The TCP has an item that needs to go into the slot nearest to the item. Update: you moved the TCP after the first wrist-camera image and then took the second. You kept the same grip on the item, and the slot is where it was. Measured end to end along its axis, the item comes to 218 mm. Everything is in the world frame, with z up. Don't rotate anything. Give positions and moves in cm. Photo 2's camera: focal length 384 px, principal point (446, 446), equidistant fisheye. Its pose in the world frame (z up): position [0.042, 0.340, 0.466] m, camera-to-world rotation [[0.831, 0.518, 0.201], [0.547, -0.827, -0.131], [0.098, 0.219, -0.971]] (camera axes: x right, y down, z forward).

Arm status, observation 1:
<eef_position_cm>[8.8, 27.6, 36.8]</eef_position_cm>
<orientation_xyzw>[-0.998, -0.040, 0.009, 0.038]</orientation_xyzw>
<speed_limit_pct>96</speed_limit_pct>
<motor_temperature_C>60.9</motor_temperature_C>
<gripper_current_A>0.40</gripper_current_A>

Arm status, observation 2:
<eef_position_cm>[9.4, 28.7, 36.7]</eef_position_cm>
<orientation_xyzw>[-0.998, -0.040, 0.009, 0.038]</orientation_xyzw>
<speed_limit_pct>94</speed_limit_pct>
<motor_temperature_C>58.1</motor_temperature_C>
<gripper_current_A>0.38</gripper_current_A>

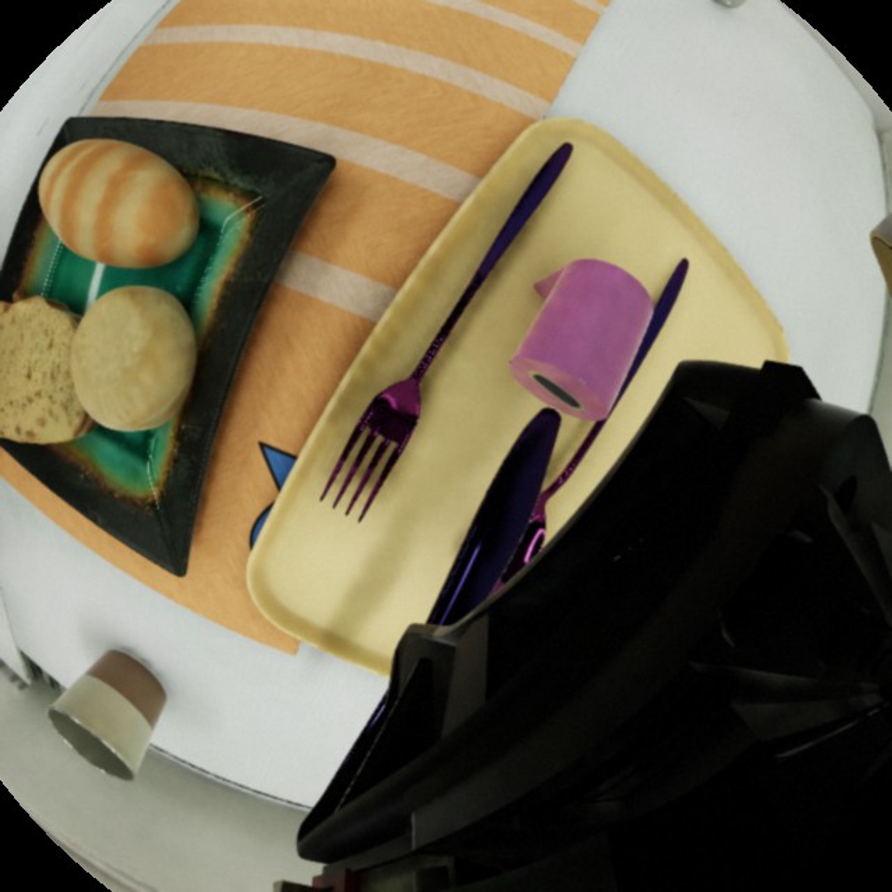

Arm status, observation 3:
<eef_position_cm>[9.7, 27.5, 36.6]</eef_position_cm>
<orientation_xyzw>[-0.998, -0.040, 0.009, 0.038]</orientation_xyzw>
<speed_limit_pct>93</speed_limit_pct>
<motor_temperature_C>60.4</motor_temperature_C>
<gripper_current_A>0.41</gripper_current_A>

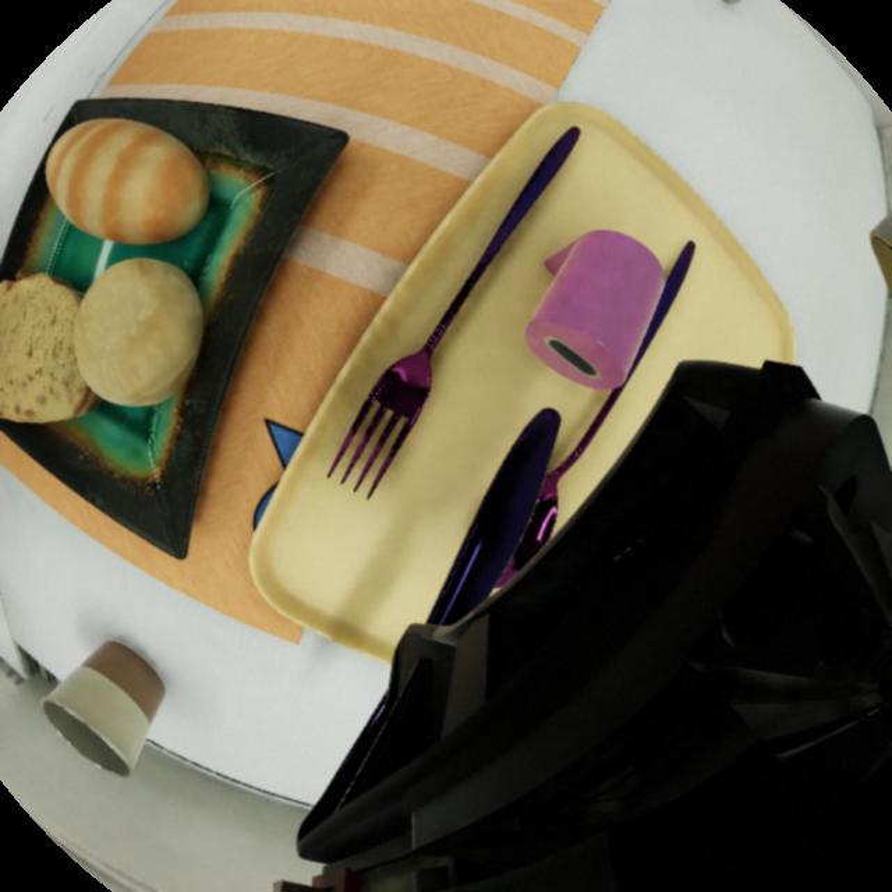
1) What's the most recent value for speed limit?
93%
